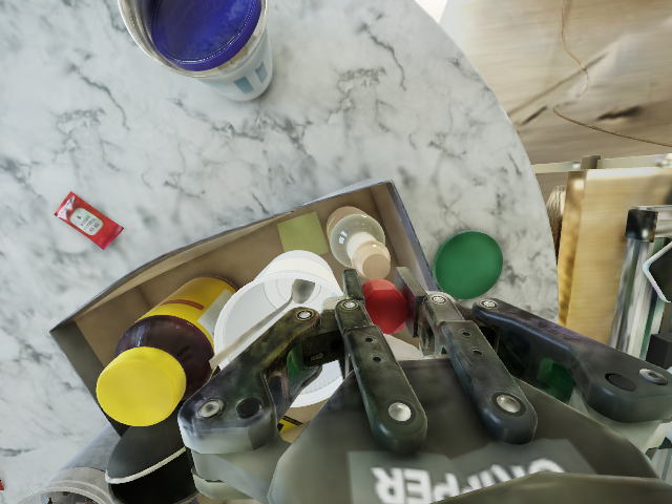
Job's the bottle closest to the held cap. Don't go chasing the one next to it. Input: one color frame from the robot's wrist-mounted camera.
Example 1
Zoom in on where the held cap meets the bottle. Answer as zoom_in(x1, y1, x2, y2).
zoom_in(330, 220, 440, 330)
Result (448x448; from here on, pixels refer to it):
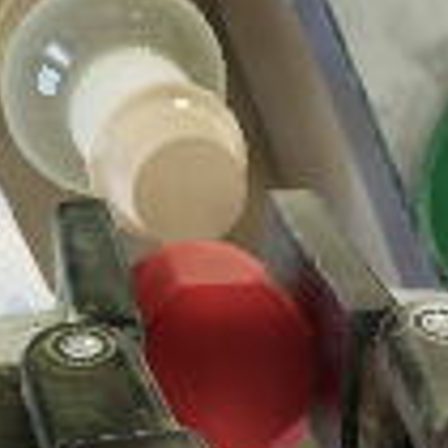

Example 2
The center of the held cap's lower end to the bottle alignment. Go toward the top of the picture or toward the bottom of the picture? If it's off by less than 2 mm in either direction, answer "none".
up

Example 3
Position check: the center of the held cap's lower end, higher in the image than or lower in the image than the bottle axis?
lower

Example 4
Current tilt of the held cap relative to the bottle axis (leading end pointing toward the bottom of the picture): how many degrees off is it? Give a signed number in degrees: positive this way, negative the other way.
-1

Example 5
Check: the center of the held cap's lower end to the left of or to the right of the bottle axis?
left

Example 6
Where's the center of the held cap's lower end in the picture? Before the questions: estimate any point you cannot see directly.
[194, 326]

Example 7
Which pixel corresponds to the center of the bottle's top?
[189, 192]

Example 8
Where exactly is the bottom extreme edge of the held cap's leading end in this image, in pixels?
[191, 412]

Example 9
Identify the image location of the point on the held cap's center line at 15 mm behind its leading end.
[219, 376]

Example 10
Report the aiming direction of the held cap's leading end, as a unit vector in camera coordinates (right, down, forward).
[-0.06, -0.23, 0.97]

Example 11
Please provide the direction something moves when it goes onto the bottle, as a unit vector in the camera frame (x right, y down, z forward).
[-0.07, -0.22, 0.97]

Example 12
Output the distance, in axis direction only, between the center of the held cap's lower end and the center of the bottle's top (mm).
28.6 mm

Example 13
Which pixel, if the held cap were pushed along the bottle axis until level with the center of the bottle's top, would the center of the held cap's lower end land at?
[157, 256]

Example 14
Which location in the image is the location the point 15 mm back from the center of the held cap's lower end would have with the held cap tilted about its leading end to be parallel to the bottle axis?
[220, 374]
